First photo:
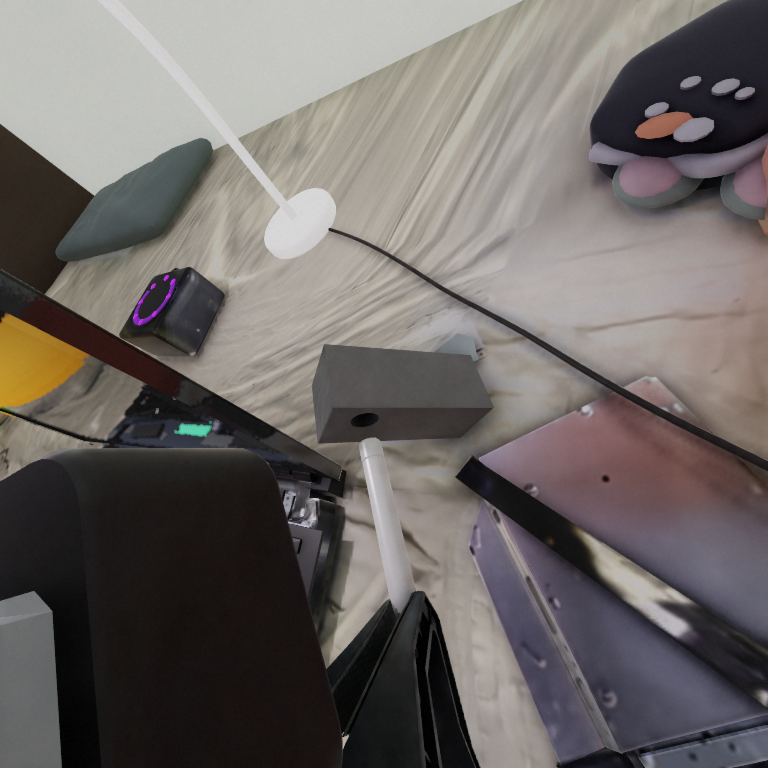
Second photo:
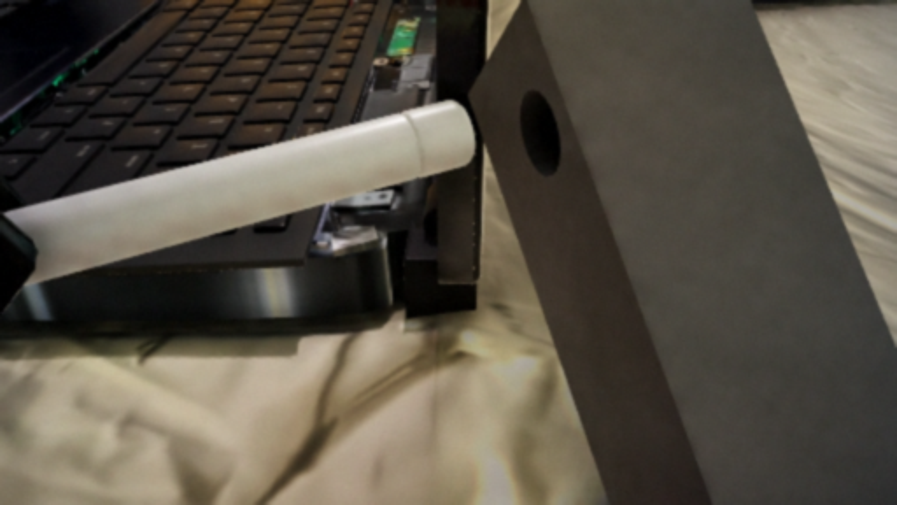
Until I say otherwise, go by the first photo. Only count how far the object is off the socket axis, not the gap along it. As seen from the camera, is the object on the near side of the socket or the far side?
near
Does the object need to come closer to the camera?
No.
